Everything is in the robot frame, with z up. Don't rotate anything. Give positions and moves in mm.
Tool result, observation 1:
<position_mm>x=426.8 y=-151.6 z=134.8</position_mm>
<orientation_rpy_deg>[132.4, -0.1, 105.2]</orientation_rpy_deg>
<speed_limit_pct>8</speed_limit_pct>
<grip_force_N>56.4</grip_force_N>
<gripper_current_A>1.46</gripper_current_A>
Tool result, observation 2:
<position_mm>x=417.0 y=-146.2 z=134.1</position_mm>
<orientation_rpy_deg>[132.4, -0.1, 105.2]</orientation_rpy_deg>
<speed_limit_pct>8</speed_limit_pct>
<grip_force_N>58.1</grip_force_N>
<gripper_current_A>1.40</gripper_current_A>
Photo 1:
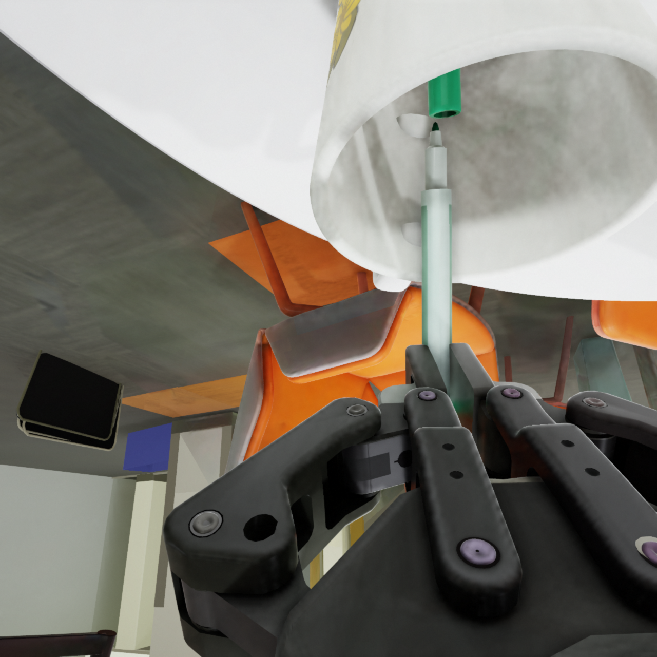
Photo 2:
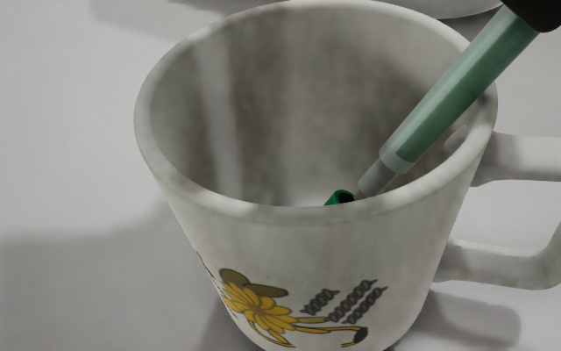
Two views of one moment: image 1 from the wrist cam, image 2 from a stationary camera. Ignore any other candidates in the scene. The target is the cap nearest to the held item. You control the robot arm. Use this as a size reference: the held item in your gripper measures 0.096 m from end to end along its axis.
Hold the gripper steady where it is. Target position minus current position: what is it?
x=0.0 y=0.0 z=0.0
